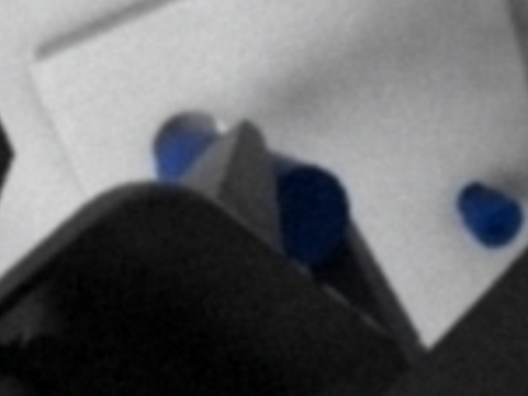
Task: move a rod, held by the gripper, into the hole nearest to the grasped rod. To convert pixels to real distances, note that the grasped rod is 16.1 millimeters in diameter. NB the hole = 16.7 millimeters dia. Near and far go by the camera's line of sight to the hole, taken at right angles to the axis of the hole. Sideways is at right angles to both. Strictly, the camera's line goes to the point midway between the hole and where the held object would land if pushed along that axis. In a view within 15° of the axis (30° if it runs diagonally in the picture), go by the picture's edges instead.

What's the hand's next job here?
Swing the rod's tail end 14 degrees to the left and 5 degrees further from the camera, pivoting on its leading end. Move the rod 1.3 mm to the right and 4.1 mm further from the camera. Then guide it straight in.
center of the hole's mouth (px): (191, 147)
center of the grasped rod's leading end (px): (193, 165)
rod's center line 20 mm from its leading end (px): (231, 183)
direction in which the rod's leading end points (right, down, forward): [-0.38, -0.12, 0.92]
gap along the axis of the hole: 18.4 mm
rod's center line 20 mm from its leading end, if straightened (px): (213, 204)
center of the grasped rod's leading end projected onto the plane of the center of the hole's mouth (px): (178, 135)
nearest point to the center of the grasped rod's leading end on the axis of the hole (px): (208, 178)
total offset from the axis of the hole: 4.3 mm
